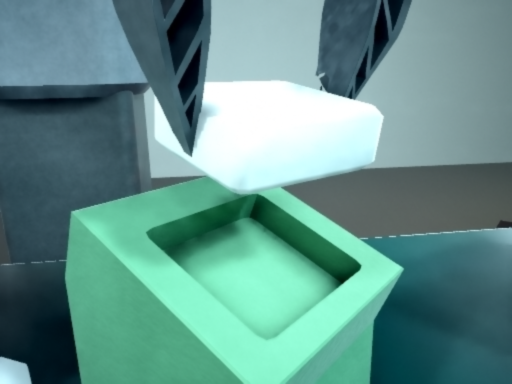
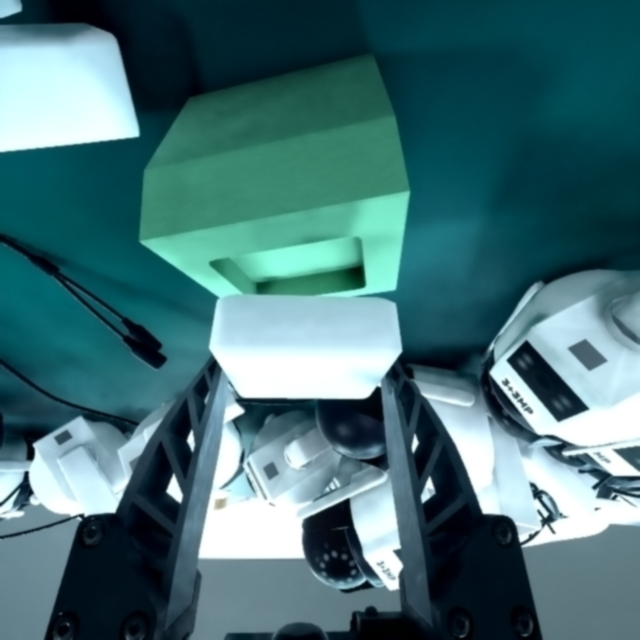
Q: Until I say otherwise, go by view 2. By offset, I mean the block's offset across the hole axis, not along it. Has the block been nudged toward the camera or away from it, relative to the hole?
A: Toward it

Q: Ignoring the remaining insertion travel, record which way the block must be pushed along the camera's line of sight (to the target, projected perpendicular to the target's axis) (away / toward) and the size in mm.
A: Away, 15 mm

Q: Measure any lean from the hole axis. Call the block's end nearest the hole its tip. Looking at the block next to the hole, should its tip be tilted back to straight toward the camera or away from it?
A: Its tip should be tilted back toward the camera.

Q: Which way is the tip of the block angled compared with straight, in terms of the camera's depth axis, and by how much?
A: Away from the camera, 12°

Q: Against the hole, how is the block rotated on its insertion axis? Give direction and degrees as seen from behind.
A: Clockwise 14°

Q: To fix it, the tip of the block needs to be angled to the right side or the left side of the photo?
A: It needs to be angled to the left side.

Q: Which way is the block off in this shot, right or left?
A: It's off to the right.

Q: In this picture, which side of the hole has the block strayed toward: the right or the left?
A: It has strayed toward the right.
